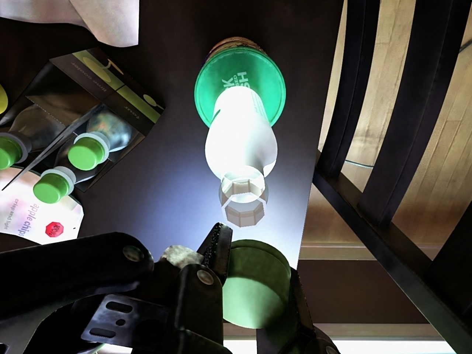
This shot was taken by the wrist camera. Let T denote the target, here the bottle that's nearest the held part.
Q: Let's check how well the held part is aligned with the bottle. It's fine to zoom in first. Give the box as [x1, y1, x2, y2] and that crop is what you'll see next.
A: [160, 150, 360, 350]
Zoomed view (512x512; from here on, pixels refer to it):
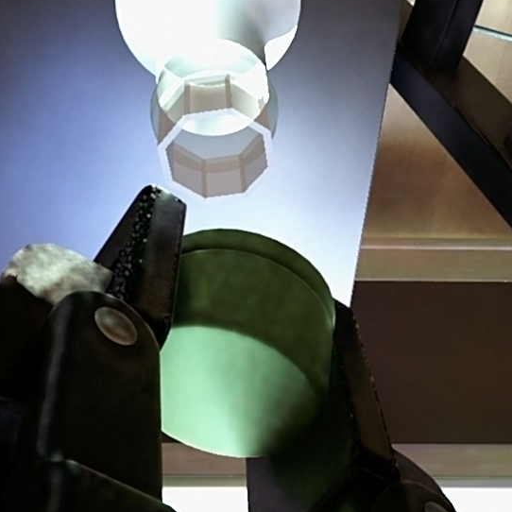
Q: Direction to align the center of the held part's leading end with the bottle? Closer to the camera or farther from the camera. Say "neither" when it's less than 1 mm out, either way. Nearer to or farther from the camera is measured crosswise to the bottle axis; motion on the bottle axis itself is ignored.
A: neither
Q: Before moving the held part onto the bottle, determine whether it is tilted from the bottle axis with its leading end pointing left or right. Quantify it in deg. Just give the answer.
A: 13° right
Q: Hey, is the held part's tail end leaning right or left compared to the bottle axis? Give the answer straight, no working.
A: Left
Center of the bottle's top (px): (216, 158)
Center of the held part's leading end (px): (239, 299)
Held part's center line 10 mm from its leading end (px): (226, 355)
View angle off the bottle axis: 37°
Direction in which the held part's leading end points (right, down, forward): [0.22, -0.50, 0.84]
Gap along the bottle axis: 33.4 mm
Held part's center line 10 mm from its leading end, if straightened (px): (243, 356)
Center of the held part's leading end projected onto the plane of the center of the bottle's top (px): (228, 159)
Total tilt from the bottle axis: 13°
